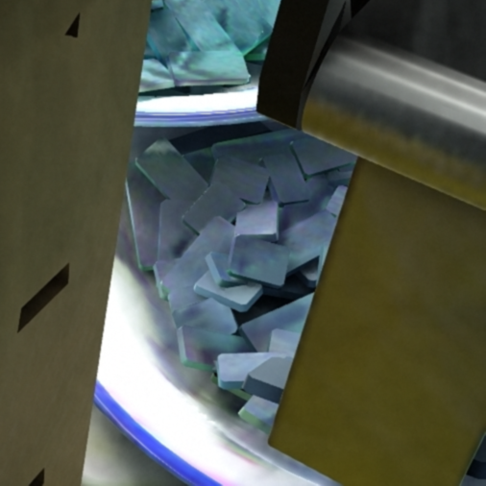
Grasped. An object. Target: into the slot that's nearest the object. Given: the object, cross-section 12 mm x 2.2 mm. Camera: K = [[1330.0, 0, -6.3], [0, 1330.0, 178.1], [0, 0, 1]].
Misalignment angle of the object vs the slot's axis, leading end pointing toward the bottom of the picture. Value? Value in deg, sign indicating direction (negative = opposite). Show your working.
Leading end at (255, 371)
30 mm back along its center line: (466, 447)
If it were straight, that would be at (460, 468)
The difference has a component of 21.1 px toward the top of the picture
At about 7.54 px/mm, that's 21.1 / 7.54 = 2.8 mm
Its rear end leans asin(2.8 / 30) = 5° that way, so its leading end points toward the bottom of the picture
=> 5
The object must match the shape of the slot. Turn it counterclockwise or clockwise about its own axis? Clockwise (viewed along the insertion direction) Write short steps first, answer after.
Across its leading end, its midline runs from (254, 378) to (257, 363)
Matched to the slot, that would run from (255, 376) to (256, 365)
So it's rolled about 21° clockwise
=> Counterclockwise
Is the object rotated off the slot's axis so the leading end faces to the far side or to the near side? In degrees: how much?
5° to the far side
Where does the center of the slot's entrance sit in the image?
(44, 296)
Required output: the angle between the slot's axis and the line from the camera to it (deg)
69
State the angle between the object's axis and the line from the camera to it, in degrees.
74
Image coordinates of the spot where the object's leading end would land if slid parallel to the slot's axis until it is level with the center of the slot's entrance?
(62, 278)
